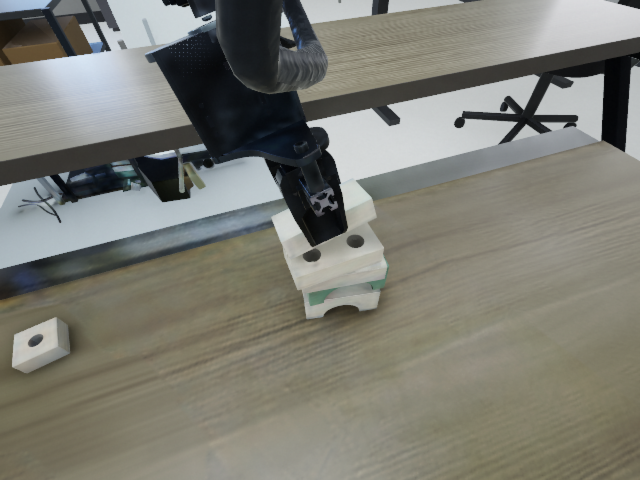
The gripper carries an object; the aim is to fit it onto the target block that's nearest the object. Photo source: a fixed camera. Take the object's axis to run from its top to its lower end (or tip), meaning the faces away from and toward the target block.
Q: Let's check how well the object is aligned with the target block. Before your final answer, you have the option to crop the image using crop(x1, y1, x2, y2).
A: crop(240, 130, 440, 330)
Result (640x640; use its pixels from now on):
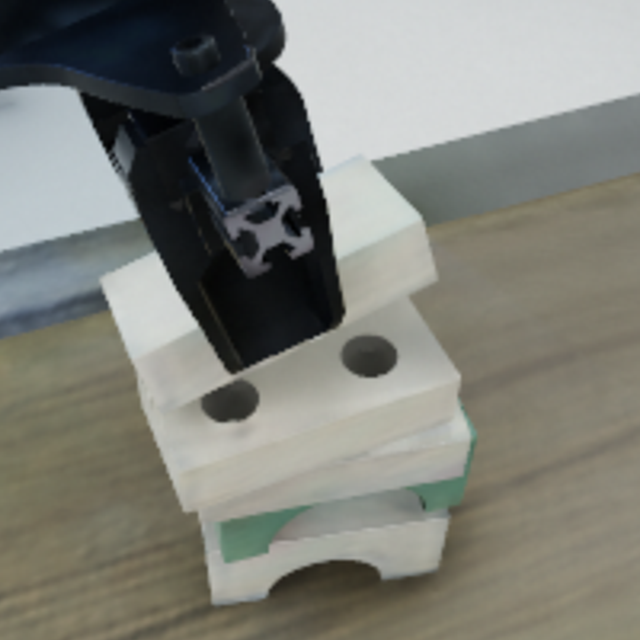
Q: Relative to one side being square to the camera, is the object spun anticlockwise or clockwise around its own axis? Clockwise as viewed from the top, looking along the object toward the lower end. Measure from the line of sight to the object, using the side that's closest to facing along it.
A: anticlockwise
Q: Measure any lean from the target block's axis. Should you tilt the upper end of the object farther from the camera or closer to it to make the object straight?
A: closer
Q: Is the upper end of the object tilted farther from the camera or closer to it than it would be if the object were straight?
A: farther
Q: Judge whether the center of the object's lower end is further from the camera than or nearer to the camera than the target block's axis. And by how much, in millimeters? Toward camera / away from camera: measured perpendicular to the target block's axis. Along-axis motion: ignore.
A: further, 7.8 mm
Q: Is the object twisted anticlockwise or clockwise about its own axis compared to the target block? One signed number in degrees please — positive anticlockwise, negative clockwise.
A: 0
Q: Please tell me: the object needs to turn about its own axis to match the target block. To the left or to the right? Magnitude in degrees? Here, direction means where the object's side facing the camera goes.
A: 0°
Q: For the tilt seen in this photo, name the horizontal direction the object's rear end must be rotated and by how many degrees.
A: Right, 16°
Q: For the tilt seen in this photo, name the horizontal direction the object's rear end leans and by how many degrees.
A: Left, 16°
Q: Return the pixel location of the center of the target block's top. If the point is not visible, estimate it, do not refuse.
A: [296, 368]
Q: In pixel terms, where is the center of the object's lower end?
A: [277, 307]
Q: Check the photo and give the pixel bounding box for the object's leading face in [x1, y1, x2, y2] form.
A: [127, 211, 442, 417]
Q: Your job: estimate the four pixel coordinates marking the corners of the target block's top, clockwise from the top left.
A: [131, 359], [397, 278], [466, 378], [177, 474]
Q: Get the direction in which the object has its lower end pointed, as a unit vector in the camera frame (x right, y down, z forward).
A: [0.31, 0.71, 0.63]
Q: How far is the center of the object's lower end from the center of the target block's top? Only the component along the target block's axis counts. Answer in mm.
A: 9.5 mm
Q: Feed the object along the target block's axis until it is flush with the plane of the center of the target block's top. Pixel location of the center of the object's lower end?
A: [277, 339]
